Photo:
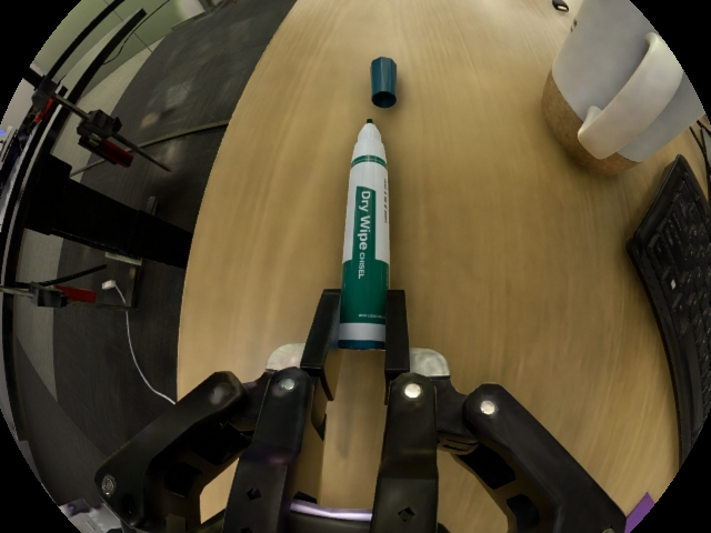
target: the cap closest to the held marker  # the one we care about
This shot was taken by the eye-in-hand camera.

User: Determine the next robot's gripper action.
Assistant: Tilt the held marker's back end 9° away from the viewer, pivoting on its leading end. Shift the held marker 8 mm to the right and 6 mm toward the viewer. Then guide it straight in.
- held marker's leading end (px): [370, 120]
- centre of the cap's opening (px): [384, 99]
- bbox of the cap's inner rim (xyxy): [372, 92, 395, 107]
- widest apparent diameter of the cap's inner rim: 23 px
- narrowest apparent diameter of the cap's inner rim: 15 px
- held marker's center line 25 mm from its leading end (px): [369, 150]
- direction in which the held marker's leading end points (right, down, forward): [0.05, -0.94, 0.33]
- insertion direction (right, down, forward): [0.05, -0.98, 0.18]
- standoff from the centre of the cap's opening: 12 mm
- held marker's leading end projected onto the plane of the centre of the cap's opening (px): [370, 106]
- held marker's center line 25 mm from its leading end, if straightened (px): [368, 154]
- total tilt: 9°
